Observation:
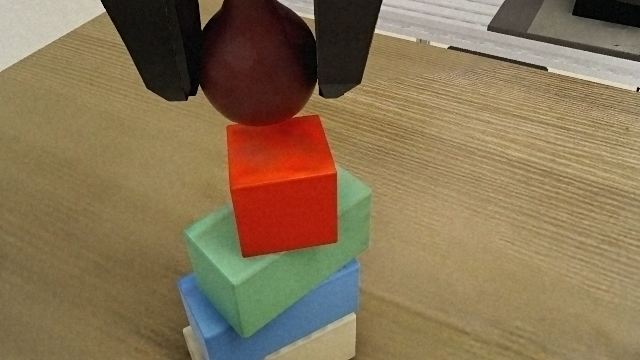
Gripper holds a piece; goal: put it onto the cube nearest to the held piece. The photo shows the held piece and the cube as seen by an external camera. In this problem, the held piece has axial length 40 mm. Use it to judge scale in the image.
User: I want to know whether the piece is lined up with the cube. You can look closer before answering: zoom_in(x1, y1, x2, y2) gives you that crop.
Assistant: zoom_in(130, 0, 450, 320)
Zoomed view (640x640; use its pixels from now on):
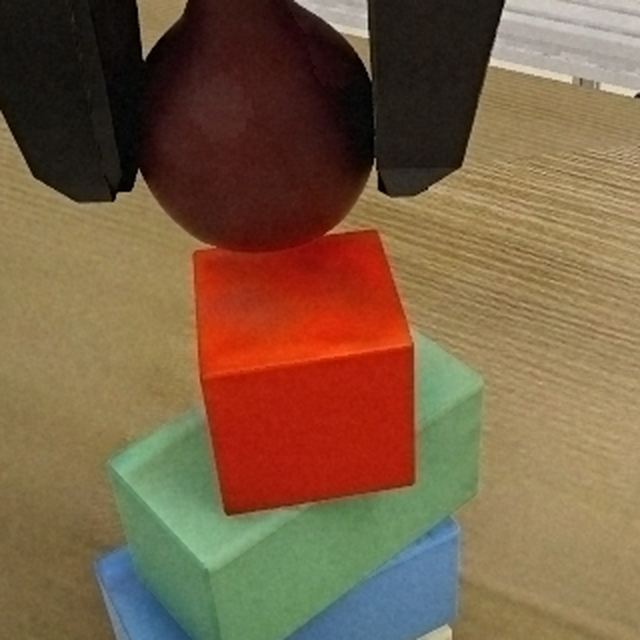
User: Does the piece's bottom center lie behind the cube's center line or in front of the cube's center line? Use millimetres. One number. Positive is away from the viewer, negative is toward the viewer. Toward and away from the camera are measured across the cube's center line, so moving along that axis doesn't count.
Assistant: 7.0
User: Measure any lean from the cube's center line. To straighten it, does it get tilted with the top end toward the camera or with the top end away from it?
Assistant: Top away
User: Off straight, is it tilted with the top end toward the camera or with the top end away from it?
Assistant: Top toward
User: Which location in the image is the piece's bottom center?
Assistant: (262, 177)
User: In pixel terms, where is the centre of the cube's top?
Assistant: (294, 294)
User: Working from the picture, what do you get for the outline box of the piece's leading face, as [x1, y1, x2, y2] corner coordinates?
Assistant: [158, 105, 368, 256]
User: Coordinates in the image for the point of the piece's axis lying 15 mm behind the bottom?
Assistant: (251, 92)
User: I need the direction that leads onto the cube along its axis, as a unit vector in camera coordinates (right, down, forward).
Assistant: [0.03, 0.74, 0.67]
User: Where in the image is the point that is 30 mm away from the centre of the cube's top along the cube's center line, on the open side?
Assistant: (276, 107)
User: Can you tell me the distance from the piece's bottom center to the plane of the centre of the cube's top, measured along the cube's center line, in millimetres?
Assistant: 15.4
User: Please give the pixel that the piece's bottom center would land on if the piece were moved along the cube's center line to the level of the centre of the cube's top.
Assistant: (272, 266)
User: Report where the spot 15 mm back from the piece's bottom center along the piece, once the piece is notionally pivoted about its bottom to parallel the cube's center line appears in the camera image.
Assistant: (251, 78)
